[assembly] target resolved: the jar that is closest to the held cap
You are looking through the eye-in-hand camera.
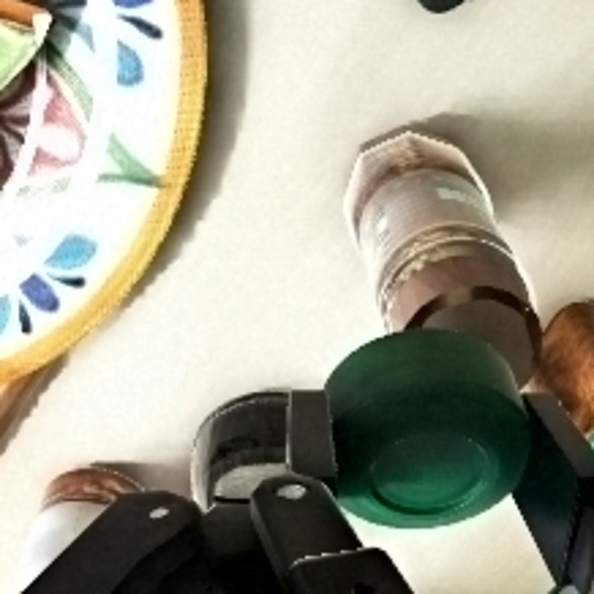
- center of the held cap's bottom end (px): [418, 405]
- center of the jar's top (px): [471, 355]
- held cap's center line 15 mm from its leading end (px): [427, 459]
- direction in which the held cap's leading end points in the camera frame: [-0.02, -0.65, 0.76]
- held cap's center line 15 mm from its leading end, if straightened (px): [429, 450]
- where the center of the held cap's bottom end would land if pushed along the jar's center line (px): [402, 339]
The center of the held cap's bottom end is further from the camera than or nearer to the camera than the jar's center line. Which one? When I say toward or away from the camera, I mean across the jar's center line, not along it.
nearer
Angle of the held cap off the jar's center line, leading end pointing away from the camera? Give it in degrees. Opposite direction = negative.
-8
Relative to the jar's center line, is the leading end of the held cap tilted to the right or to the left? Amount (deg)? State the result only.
right, 4°
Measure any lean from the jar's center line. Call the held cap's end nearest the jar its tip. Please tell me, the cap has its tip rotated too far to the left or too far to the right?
Too far to the right.
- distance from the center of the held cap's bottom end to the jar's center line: 17.2 mm
